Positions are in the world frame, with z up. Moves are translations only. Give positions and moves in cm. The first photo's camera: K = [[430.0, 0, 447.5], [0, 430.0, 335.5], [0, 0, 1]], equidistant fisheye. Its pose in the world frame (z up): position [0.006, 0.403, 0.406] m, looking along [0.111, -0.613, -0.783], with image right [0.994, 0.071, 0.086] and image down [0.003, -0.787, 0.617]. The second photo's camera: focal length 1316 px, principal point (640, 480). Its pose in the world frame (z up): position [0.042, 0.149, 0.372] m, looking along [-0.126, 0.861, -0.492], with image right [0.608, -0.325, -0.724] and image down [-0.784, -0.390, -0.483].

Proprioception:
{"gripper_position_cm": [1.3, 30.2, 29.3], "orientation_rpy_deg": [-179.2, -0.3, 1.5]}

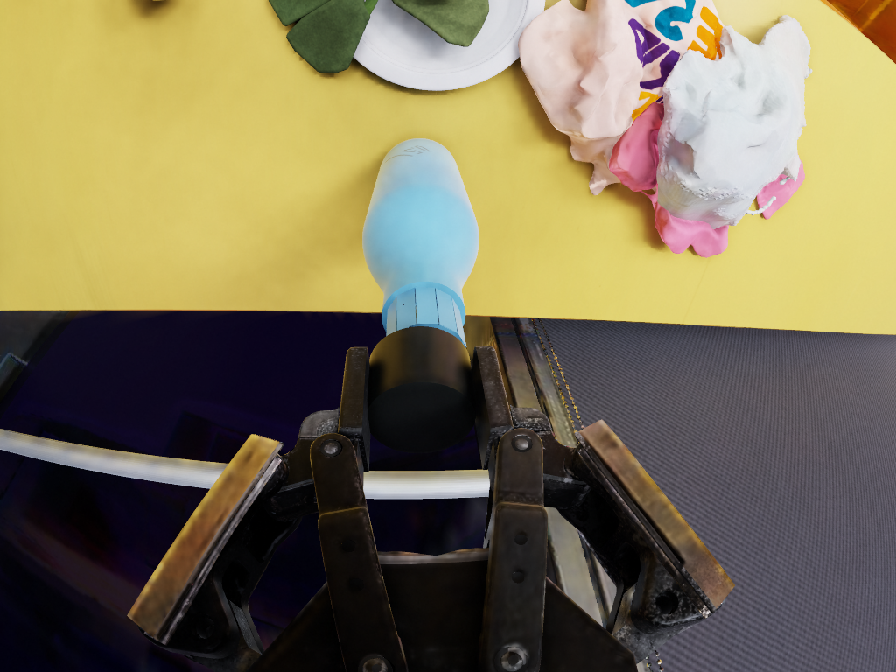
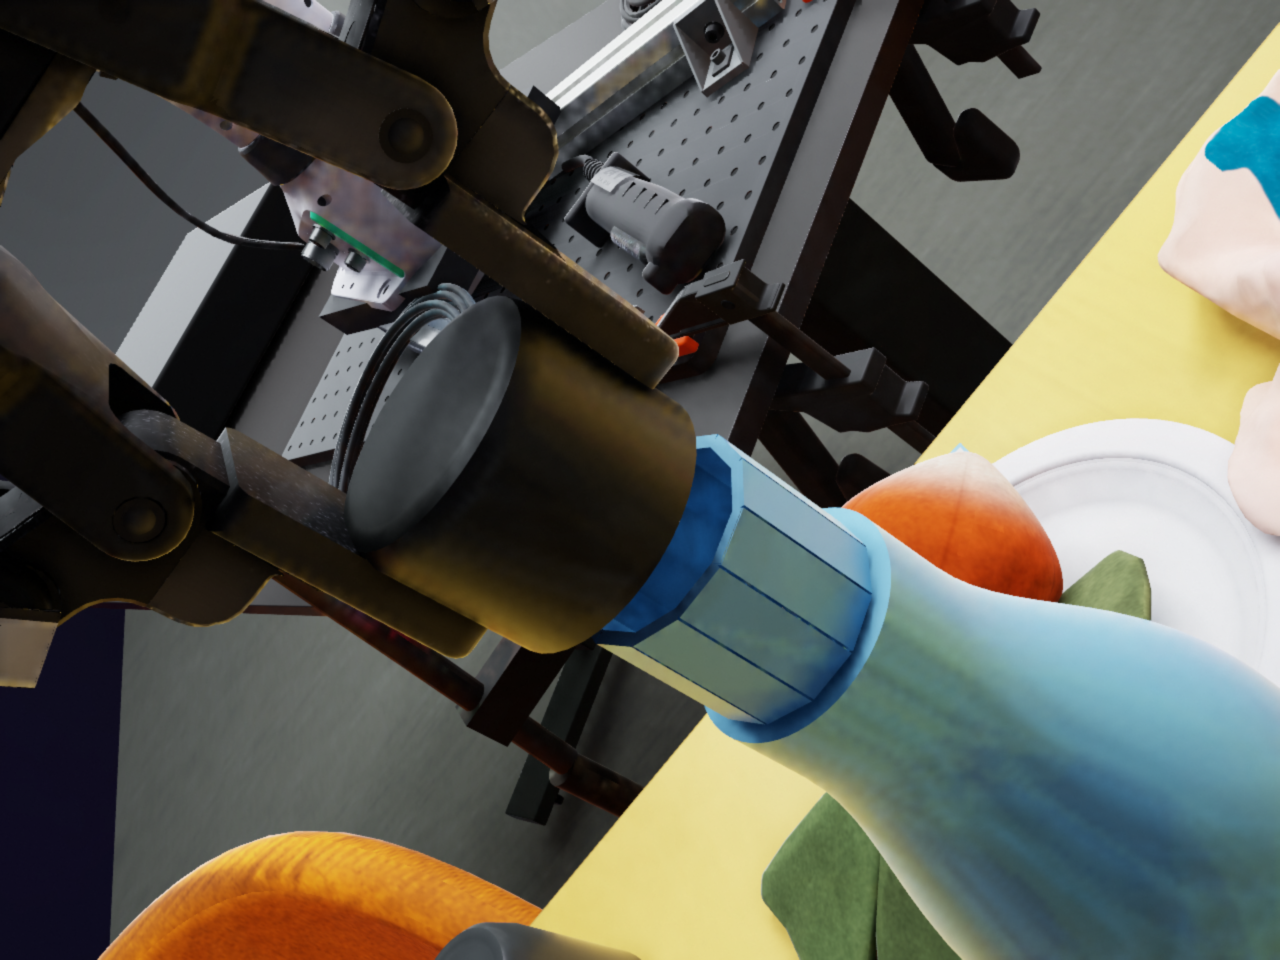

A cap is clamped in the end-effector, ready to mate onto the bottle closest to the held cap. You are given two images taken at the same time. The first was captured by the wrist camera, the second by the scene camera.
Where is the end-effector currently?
[1.3, 30.2, 29.3]
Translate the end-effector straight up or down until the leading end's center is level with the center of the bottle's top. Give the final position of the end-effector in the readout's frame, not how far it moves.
[1.3, 30.2, 28.5]
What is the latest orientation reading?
[-179.2, -0.3, 1.5]
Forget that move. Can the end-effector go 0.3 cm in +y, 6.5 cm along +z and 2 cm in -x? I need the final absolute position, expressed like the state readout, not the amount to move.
[-0.7, 30.5, 35.8]
